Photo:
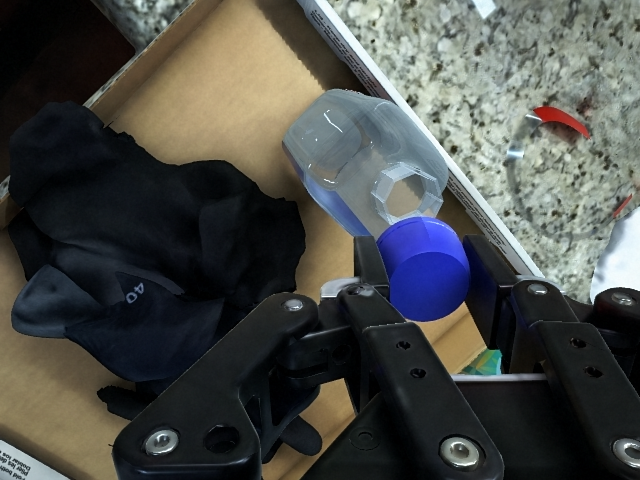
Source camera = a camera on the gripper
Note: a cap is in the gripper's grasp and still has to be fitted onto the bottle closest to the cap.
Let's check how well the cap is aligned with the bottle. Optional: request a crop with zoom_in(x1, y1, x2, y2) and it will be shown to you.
zoom_in(280, 170, 500, 390)
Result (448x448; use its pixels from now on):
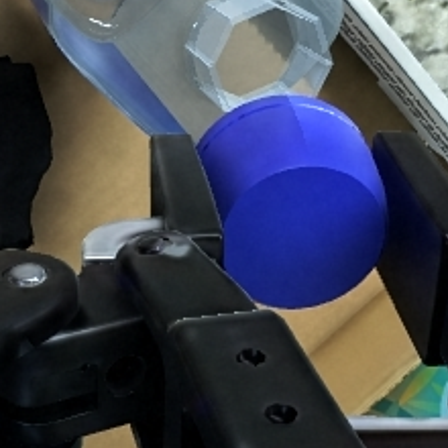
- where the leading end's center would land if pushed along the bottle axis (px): x=222, y=123
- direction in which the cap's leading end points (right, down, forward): [-0.01, -0.41, 0.91]
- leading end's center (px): x=276, y=177
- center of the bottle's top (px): x=271, y=64
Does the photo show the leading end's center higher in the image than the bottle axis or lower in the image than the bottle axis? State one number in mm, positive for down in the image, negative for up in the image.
11.9
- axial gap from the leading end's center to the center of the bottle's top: 31.0 mm
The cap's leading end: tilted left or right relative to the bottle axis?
right
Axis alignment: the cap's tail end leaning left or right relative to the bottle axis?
left
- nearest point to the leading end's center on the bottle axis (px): x=334, y=108
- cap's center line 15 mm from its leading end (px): x=294, y=219
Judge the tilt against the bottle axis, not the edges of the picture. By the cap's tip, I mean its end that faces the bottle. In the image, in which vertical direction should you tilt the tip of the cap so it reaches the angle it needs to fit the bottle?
Down
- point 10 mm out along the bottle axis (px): x=289, y=77
